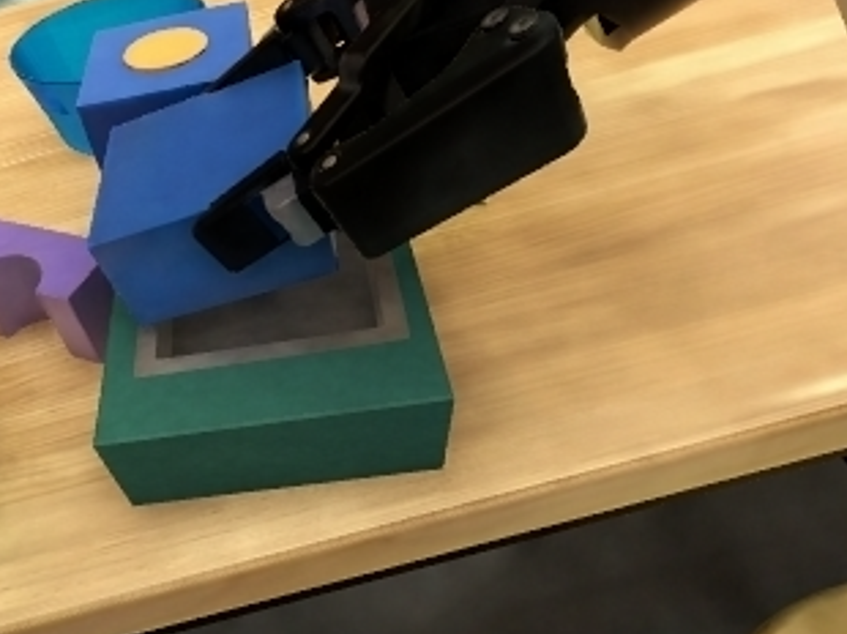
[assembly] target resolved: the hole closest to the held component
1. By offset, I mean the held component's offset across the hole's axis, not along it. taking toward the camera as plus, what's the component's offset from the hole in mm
-14.1 mm
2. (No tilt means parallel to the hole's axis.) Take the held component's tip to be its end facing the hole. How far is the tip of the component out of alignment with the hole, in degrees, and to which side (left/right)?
10 degrees, right
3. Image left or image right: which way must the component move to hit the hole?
Image right
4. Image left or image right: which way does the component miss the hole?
Image left
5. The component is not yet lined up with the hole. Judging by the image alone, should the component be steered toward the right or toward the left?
Toward the right
